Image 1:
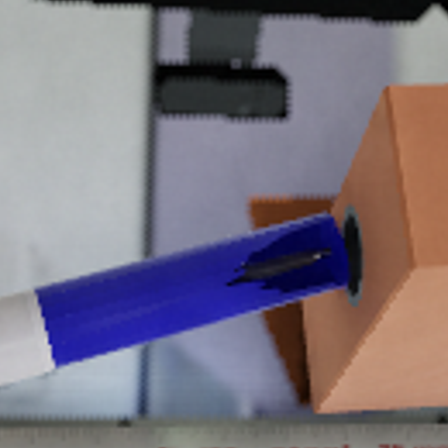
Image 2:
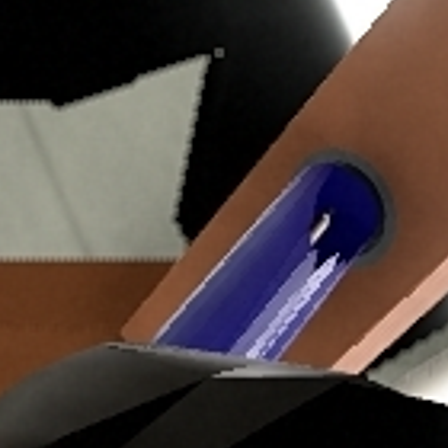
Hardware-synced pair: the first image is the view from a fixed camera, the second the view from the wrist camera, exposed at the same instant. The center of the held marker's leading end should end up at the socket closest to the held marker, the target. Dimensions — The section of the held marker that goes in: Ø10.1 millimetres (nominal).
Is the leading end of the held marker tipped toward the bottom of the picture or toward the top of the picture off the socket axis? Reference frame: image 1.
up
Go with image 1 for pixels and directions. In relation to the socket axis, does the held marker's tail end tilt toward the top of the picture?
no
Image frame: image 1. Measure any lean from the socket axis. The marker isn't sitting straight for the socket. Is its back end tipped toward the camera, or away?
Toward
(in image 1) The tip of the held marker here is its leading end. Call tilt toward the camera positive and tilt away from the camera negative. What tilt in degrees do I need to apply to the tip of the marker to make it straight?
+6°
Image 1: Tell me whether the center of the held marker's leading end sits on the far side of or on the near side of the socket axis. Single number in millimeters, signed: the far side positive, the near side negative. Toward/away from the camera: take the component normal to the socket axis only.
-1
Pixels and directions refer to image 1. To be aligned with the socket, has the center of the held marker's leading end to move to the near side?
no
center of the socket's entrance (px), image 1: x=351, y=255
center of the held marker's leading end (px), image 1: x=334, y=249
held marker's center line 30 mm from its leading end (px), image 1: x=110, y=310
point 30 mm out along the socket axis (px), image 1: x=122, y=264
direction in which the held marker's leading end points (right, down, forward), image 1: [0.94, -0.24, 0.24]
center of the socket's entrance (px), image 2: x=341, y=209
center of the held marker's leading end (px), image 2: x=334, y=206
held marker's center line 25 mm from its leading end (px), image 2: x=229, y=332
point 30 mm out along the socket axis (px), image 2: x=160, y=310
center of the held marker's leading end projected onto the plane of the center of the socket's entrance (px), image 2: x=348, y=198
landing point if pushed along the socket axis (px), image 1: x=353, y=249
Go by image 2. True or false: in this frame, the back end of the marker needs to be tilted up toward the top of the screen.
True
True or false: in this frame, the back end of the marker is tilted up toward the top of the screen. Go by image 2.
False
